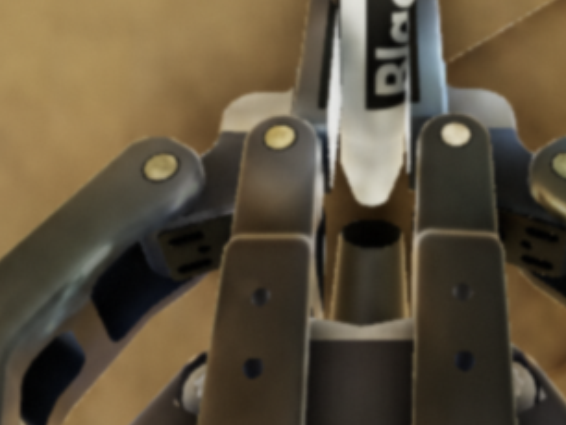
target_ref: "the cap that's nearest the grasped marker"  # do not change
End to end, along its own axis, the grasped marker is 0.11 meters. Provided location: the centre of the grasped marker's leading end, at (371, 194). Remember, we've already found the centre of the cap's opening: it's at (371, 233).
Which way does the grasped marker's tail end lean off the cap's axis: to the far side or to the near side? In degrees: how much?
14° to the near side
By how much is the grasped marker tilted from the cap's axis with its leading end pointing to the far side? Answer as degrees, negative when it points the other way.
14
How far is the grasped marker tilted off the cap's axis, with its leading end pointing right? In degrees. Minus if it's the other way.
1
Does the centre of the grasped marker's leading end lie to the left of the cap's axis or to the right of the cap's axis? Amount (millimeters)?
0.1 mm left
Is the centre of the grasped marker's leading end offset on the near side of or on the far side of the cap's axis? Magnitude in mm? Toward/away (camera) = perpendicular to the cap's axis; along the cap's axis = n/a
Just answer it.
2.1 mm to the near side
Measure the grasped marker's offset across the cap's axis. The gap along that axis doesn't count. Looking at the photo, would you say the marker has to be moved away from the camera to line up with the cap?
Yes
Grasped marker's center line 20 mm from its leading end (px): (372, 122)
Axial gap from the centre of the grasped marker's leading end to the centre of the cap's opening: 11.0 mm
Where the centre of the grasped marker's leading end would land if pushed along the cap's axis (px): (370, 238)
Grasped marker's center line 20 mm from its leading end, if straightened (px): (373, 113)
